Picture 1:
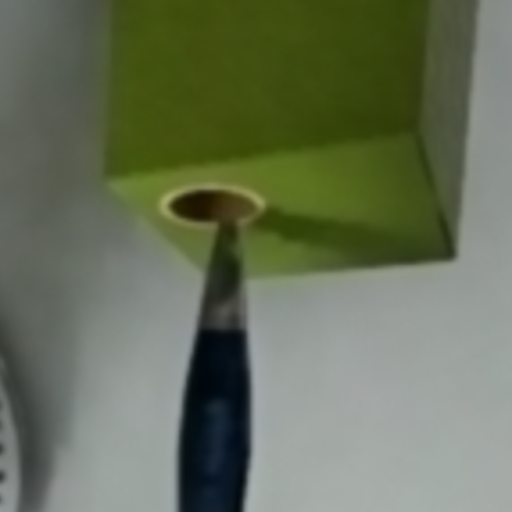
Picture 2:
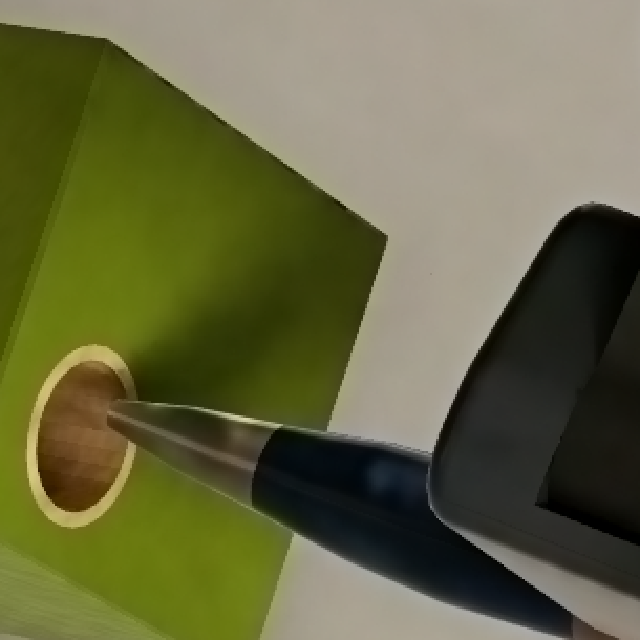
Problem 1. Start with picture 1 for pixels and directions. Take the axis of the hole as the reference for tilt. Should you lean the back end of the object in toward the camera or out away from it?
toward
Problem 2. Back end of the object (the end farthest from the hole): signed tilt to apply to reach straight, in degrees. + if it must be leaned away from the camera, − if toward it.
-15°
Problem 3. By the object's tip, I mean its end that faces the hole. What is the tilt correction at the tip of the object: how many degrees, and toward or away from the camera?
15° away from the camera
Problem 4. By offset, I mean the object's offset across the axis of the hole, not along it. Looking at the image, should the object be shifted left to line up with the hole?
Yes
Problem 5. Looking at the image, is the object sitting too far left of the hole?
No
